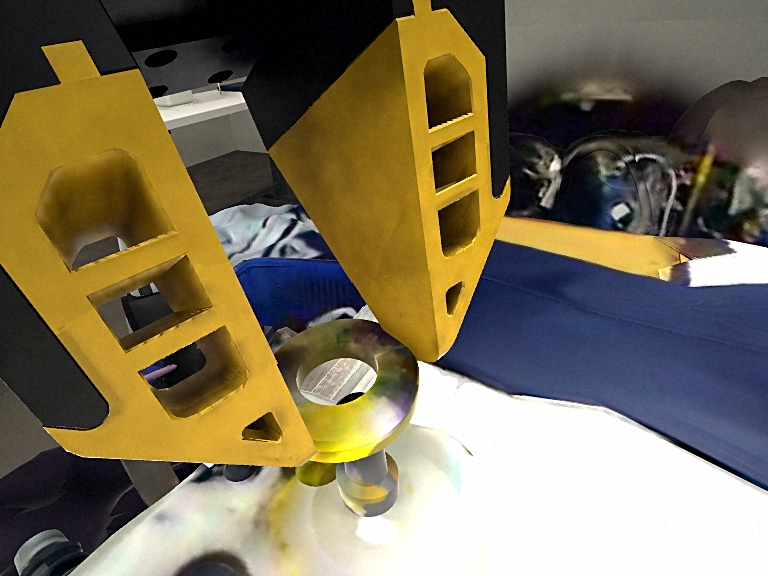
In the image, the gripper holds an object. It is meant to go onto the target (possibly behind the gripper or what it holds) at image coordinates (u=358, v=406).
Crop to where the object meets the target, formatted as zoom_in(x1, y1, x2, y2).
zoom_in(190, 220, 480, 510)
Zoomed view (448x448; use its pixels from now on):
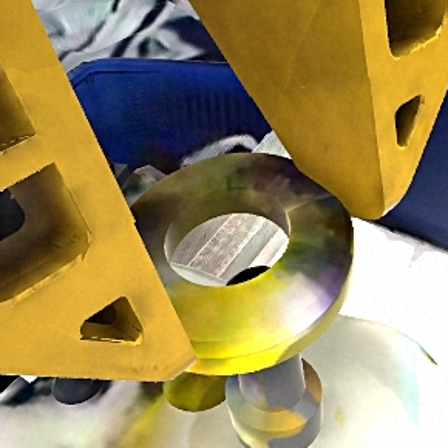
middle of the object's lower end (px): [235, 259]
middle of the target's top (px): [260, 287]
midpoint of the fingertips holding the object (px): [274, 279]
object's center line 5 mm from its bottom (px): [230, 235]
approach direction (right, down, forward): [0.04, 0.85, 0.52]
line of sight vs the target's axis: 44 degrees
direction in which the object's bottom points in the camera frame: [0.08, 0.80, 0.59]
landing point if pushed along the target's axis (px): [238, 286]
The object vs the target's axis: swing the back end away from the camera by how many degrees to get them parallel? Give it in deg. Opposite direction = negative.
5
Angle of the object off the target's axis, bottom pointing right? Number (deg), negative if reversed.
3
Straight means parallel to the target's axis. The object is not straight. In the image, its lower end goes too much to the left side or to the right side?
right
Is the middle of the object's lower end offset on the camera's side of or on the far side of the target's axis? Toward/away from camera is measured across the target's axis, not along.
far side
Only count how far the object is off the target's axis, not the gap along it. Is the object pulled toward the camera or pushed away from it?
pushed
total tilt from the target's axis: 6 degrees
